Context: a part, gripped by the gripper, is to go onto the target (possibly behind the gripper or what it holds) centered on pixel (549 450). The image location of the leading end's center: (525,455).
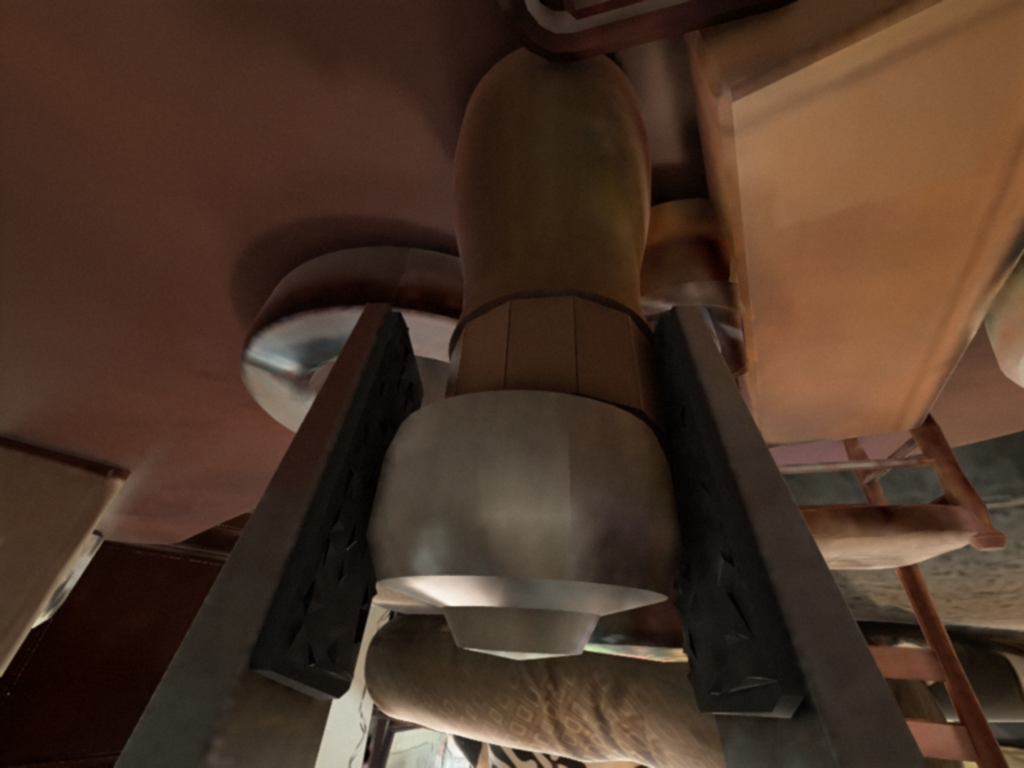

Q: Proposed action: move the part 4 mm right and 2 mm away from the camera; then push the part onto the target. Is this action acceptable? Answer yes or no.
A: Yes. It's already straight, so go ahead.
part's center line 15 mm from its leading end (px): (522,555)
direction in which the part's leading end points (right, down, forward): [0.05, -0.85, 0.53]
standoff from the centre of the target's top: 2 mm
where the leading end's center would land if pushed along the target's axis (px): (525,445)
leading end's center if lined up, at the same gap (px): (549,460)
